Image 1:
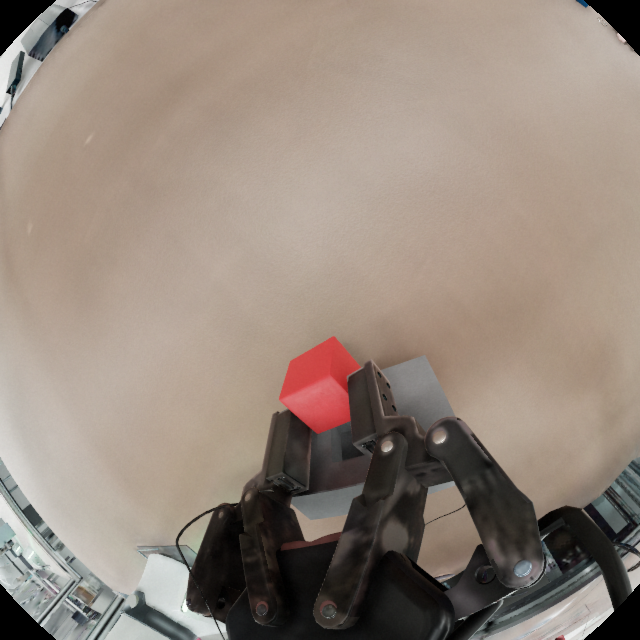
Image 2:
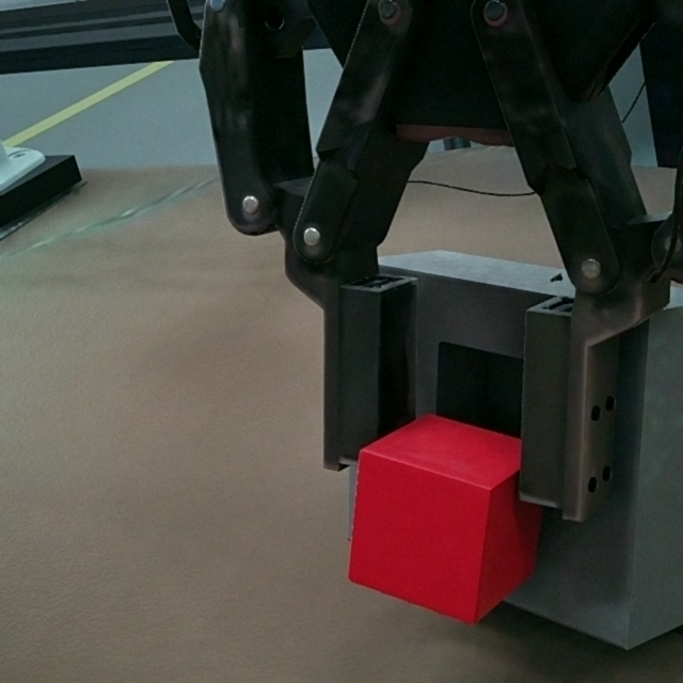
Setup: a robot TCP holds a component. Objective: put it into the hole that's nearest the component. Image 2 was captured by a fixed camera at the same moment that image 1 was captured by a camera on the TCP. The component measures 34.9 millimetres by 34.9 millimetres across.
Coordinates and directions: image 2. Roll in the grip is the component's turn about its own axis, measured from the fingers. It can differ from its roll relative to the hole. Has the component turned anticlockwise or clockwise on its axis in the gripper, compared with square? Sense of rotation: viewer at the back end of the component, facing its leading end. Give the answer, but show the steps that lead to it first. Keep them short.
Across its leading end, its midline runs from (420, 473) to (543, 511)
Square in the fingers, that would run from (419, 480) to (544, 505)
So it's rolled about 6° clockwise
So: Clockwise
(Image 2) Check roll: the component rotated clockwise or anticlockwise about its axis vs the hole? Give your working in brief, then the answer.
Across its leading end, its midline runs from (420, 473) to (543, 511)
Matched to the hole, that would run from (419, 480) to (544, 504)
So it's rolled about 6° clockwise
So: Clockwise
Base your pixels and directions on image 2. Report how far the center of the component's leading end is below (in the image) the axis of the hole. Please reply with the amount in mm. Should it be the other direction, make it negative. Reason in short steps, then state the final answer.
Leading end at (480, 492), hole at (488, 422)
Gap along the axis ≈ 9.9 mm
Pushed straight in, it lands at (505, 484)
Its miss has a component of 64.7 px toward the bottom of the picture
Scale that way ≈ 3.88 px/mm
Offset = 64.7 / 3.88 = 16.7 mm
So: 16.7
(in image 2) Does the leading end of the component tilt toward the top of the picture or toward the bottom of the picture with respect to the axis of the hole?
Up
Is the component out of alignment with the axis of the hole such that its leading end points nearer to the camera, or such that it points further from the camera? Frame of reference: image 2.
Further
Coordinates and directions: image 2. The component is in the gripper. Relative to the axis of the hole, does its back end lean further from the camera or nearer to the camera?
Nearer
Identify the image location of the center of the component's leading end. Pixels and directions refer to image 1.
(343, 403)
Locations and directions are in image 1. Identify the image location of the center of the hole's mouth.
(361, 429)
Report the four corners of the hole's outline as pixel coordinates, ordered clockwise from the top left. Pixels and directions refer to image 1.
(329, 414), (386, 398), (398, 445), (332, 462)
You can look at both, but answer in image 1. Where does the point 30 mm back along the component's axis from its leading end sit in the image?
(312, 372)
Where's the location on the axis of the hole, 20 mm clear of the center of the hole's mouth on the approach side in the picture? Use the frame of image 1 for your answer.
(351, 407)
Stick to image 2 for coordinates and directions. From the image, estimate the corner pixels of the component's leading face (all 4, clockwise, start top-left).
(426, 411), (552, 446), (534, 575), (413, 534)
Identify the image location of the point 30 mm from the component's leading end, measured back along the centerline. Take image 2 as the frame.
(425, 530)
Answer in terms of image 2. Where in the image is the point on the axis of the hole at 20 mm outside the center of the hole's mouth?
(435, 435)
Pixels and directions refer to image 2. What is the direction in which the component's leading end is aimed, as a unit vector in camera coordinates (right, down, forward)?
[0.52, -0.21, 0.83]
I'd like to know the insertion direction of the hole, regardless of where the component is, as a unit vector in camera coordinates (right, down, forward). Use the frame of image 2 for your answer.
[0.74, -0.12, 0.67]
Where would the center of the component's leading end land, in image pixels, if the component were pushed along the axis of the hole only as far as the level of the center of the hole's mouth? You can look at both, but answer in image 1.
(348, 413)
